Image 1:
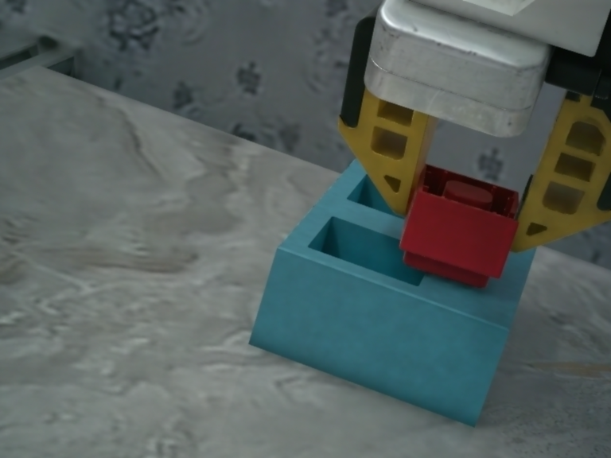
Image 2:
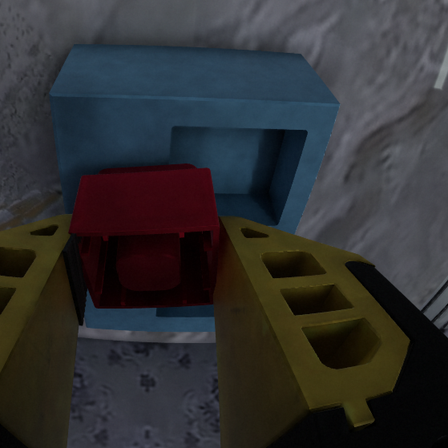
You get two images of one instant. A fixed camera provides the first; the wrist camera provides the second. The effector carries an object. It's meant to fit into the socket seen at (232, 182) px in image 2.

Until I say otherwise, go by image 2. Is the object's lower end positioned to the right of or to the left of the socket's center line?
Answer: Left

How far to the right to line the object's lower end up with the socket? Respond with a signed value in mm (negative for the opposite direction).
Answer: 22.8

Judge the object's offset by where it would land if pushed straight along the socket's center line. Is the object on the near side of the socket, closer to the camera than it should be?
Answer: No

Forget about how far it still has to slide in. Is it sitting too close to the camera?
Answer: No

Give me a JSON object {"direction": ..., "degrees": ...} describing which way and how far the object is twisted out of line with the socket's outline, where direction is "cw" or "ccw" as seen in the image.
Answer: {"direction": "ccw", "degrees": 7}

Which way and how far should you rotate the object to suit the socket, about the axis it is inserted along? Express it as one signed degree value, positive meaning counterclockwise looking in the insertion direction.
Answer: -7°

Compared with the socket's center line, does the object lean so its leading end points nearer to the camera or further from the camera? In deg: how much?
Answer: 0 degrees

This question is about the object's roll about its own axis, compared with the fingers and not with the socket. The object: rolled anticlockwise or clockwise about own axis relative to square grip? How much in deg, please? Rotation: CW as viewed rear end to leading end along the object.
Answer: Anticlockwise, 6 degrees
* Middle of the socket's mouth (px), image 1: x=373, y=250
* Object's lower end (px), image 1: x=445, y=263
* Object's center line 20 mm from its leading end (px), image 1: x=465, y=204
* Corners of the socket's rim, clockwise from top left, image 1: x=332, y=215, x=436, y=252, x=418, y=287, x=306, y=247
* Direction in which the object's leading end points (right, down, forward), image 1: [-0.27, 0.90, 0.33]
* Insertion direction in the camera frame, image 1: [-0.27, 0.90, 0.33]
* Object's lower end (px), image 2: x=150, y=202
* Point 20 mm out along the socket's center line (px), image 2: x=243, y=238
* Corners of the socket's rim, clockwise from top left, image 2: x=171, y=125, x=308, y=130, x=277, y=225, x=163, y=225
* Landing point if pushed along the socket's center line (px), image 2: x=150, y=198
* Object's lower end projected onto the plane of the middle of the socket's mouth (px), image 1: x=444, y=267
